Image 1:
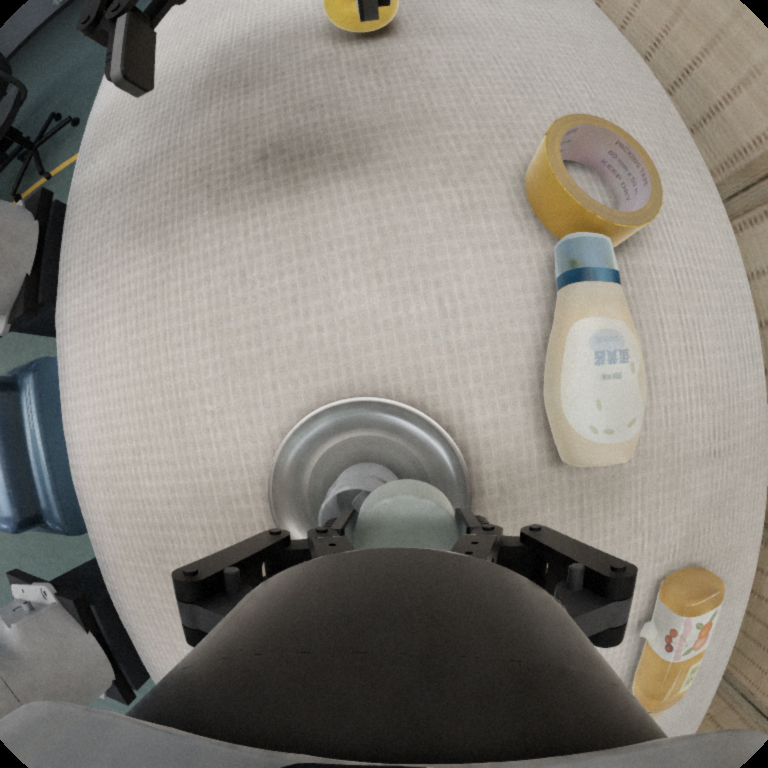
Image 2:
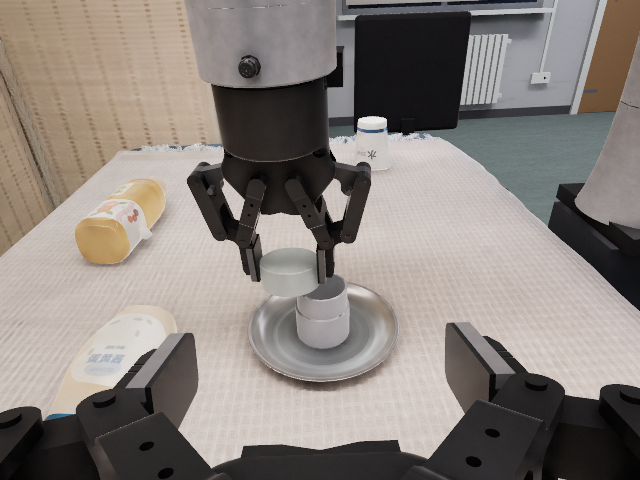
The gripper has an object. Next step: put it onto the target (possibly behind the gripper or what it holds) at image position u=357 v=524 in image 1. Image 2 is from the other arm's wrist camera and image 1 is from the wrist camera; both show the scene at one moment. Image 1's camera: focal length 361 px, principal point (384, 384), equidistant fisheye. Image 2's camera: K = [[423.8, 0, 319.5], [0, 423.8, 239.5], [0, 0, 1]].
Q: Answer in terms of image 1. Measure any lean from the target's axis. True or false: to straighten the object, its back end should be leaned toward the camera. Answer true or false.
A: true
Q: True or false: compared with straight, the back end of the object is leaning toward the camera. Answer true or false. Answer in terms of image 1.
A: false
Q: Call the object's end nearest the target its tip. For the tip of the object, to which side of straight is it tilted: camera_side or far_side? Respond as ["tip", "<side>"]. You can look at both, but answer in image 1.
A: ["tip", "camera_side"]
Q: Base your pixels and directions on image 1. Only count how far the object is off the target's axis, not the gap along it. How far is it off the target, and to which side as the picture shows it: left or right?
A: 25.7 mm to the right
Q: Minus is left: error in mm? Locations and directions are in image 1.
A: 25.7 mm
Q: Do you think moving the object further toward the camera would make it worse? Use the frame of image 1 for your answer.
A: Yes
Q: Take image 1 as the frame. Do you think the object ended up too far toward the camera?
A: Yes
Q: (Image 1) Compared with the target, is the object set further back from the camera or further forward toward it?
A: Further forward
